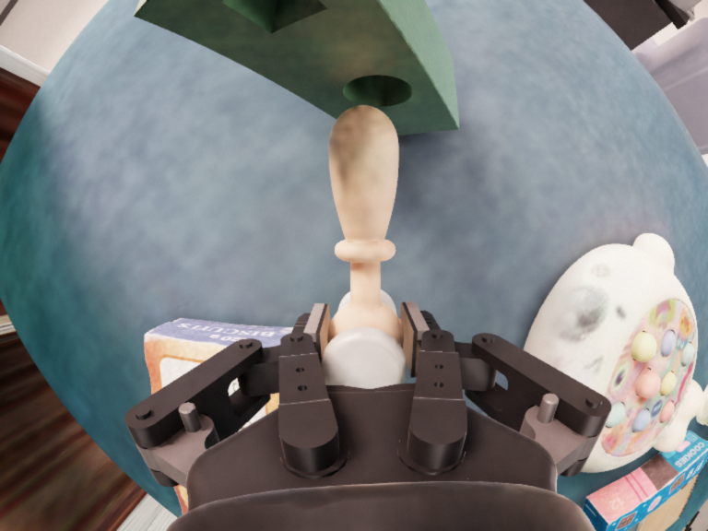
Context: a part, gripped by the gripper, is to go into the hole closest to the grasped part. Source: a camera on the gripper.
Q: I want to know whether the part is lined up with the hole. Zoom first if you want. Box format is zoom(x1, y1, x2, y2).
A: zoom(160, 0, 570, 410)
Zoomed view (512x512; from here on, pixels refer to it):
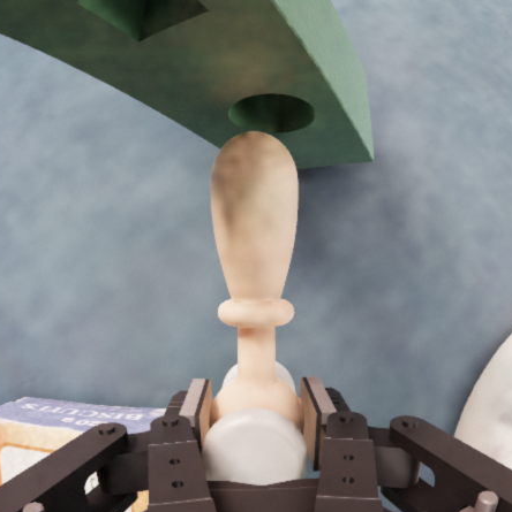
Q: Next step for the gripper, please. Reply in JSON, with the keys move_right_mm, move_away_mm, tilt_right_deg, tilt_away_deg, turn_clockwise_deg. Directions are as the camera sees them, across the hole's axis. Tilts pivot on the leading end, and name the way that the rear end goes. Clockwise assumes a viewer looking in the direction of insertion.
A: {"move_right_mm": 7.0, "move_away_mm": 3.1, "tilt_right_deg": -1, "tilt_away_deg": -8, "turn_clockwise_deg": 0}
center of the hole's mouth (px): x=272, y=115
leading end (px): x=253, y=132
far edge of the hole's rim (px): x=271, y=133
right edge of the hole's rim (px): x=315, y=116
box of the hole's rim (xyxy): [228, 93, 315, 133]
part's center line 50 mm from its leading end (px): x=255, y=267
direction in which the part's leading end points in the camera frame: [-0.01, -0.98, -0.19]
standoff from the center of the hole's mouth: 9.4 mm
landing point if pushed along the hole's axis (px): x=253, y=111
